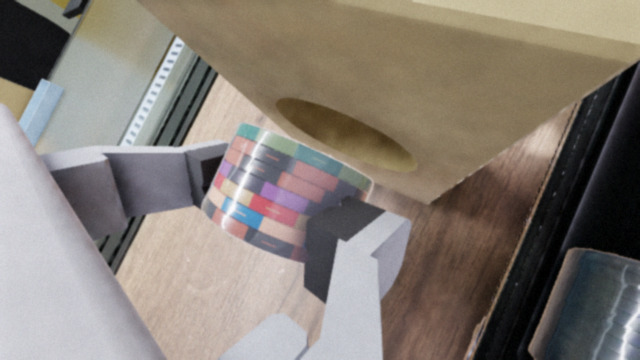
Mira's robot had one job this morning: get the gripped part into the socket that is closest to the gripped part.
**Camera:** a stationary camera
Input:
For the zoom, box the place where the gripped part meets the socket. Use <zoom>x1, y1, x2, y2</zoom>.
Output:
<zoom>150, 0, 490, 340</zoom>
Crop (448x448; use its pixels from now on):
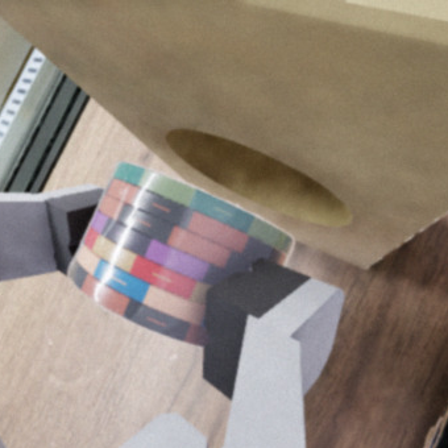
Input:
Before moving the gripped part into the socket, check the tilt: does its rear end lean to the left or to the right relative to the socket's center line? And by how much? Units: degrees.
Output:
Right, 2°
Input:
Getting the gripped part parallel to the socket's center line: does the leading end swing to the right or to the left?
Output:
Right
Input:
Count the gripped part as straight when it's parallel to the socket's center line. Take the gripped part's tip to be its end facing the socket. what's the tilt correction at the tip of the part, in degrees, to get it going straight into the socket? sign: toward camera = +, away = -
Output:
-2°
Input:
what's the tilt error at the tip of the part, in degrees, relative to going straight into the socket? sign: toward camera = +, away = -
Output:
+2°
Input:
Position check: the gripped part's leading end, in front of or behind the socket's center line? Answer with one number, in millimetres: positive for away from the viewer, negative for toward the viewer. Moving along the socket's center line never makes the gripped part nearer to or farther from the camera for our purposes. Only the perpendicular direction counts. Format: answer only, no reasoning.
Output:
1.6
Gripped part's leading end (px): (208,201)
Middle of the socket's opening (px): (256,183)
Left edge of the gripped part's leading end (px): (120,162)
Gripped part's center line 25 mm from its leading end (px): (162,306)
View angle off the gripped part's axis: 85°
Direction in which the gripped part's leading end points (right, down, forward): [0.40, -0.92, 0.01]
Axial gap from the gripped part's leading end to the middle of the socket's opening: 7.6 mm
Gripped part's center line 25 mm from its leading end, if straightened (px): (159,306)
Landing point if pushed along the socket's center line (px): (223,170)
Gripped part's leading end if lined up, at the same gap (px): (241,215)
